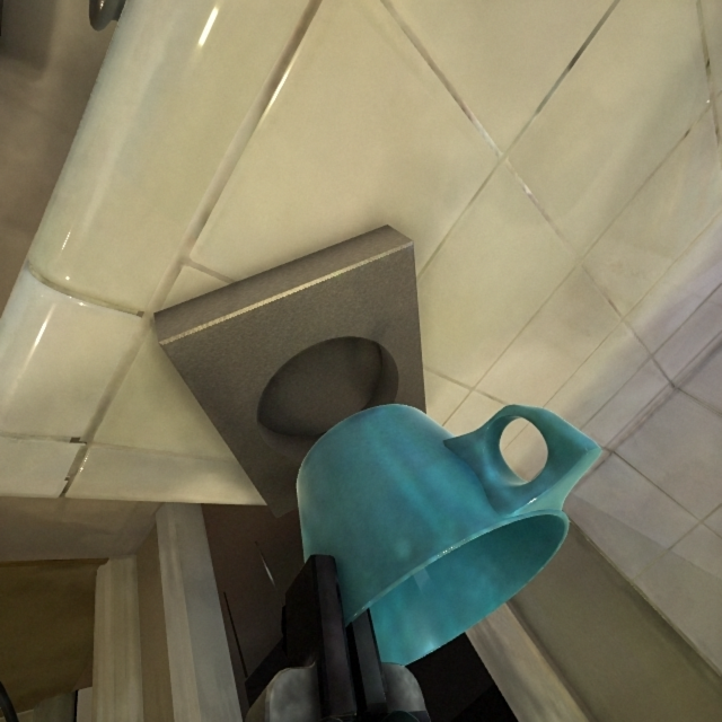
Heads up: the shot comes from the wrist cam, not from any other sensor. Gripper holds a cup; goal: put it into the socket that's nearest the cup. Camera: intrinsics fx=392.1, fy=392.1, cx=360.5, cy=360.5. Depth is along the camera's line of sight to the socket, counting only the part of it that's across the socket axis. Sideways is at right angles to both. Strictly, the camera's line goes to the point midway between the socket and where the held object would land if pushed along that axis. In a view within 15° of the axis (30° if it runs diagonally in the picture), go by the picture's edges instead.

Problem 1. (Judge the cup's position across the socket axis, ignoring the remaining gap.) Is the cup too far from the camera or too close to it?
Too far from the camera, by 4.8 mm.
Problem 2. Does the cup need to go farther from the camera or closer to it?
Closer to the camera, by 4.8 mm.
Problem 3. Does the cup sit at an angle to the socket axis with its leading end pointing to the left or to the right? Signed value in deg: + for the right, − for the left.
1.5
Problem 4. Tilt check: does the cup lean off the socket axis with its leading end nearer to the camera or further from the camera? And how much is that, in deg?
further, 0.6 degrees
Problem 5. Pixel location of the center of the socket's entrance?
(334, 403)
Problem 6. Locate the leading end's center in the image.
(368, 459)
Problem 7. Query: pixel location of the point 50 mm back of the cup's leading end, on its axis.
(428, 563)
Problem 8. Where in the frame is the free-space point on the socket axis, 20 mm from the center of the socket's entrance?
(350, 430)
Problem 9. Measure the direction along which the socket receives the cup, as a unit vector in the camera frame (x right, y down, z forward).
[-0.44, -0.56, 0.70]
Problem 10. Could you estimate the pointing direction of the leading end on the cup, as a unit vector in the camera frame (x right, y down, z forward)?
[-0.42, -0.56, 0.71]
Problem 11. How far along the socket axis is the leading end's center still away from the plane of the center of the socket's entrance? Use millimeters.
35.3 mm
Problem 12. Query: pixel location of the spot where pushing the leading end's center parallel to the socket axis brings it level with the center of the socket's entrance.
(336, 408)
